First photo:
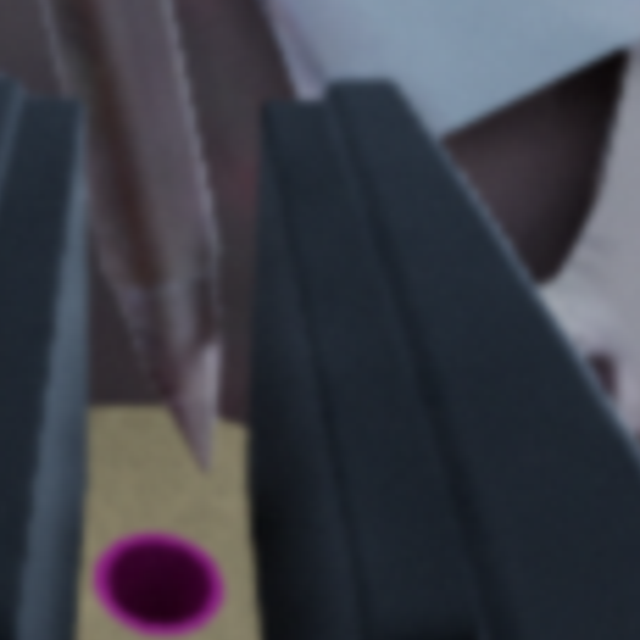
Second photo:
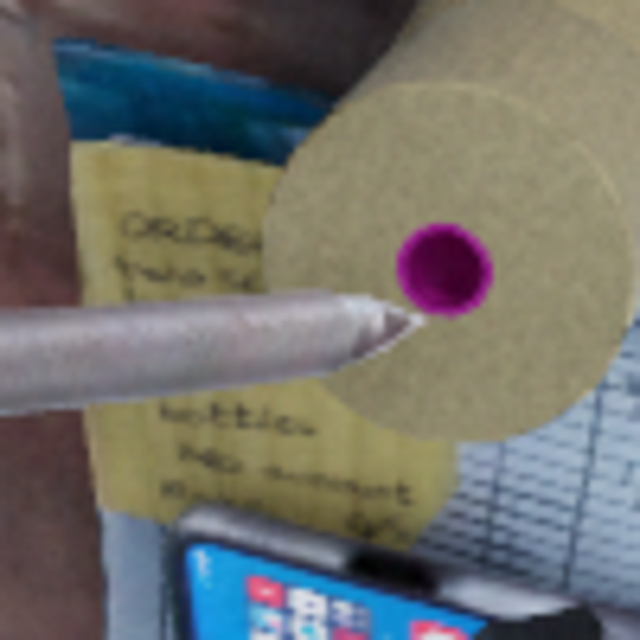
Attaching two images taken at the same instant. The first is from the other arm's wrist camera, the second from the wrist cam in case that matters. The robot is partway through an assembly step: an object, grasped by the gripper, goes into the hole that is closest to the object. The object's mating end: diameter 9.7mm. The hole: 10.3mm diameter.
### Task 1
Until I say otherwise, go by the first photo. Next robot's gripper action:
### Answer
Swing the object's rear end 22° to the right and 13° toward the viewer, pivoting on its leading end. Shift the object 1.6 mm to the left and 0.8 mm toward the viewer. Then push it straight in.
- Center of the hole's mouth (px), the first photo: (159, 583)
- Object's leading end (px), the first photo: (205, 468)
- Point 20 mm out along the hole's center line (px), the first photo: (192, 445)
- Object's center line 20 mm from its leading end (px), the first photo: (163, 269)
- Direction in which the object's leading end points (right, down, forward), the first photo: [0.20, 0.93, 0.29]
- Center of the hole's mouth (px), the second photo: (444, 270)
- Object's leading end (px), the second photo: (421, 320)
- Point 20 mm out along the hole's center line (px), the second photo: (399, 333)
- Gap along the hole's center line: 16.7 mm
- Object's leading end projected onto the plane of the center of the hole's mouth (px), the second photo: (457, 268)
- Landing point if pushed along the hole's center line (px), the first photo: (176, 580)
